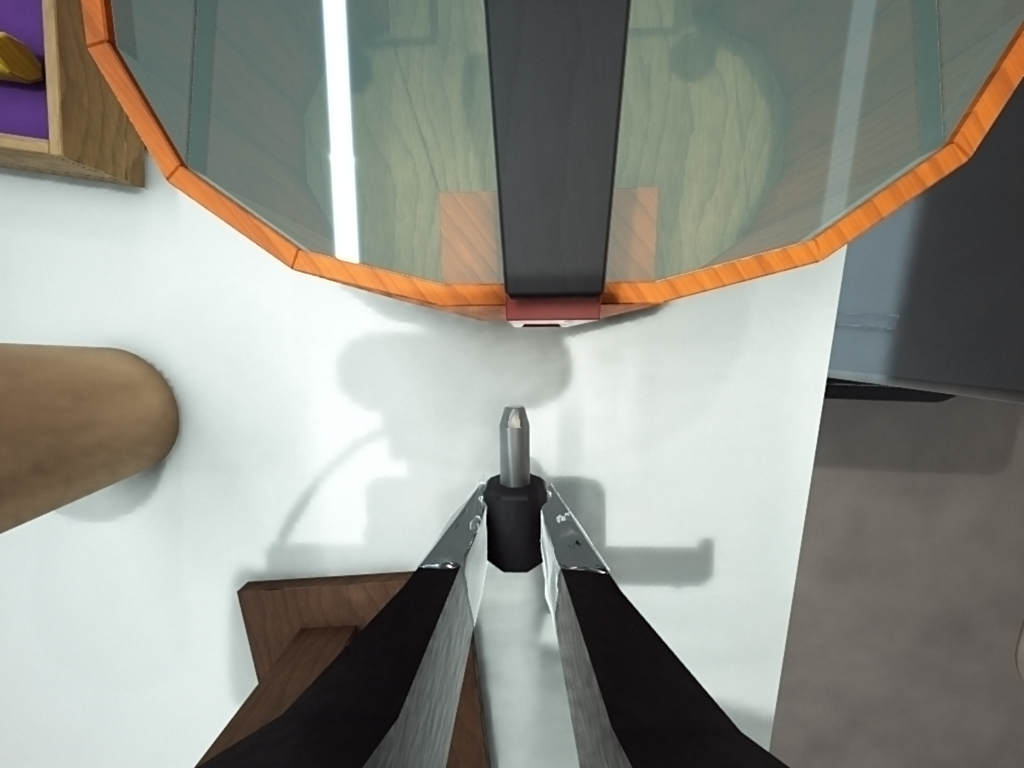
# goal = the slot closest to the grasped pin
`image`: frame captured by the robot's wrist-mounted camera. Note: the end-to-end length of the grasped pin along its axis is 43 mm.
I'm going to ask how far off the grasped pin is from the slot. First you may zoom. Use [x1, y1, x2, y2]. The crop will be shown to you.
[400, 280, 630, 510]
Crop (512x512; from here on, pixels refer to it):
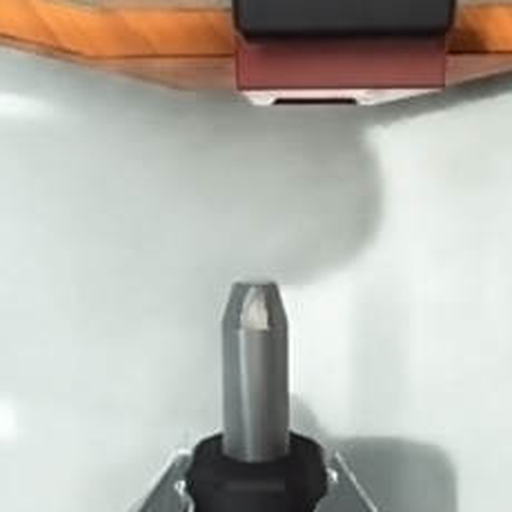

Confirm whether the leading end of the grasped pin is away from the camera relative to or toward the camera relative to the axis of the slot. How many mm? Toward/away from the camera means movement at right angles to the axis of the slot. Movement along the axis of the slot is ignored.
Unclear from this view: somewhere between 4 mm toward and 16 mm away. I'd look again from closer, or from another side.

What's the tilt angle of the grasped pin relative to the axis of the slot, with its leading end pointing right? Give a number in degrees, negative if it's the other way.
0

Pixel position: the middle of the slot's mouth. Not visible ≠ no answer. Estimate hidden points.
(319, 100)

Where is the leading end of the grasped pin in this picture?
(254, 280)

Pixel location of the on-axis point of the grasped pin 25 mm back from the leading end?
(257, 479)

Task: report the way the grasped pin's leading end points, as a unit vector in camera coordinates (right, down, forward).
[-0.01, -0.99, -0.12]

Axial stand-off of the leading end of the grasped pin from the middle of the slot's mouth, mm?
21 mm

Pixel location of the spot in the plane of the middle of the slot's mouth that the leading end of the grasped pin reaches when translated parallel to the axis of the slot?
(251, 101)

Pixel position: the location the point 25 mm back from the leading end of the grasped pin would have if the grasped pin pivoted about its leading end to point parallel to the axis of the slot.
(257, 476)
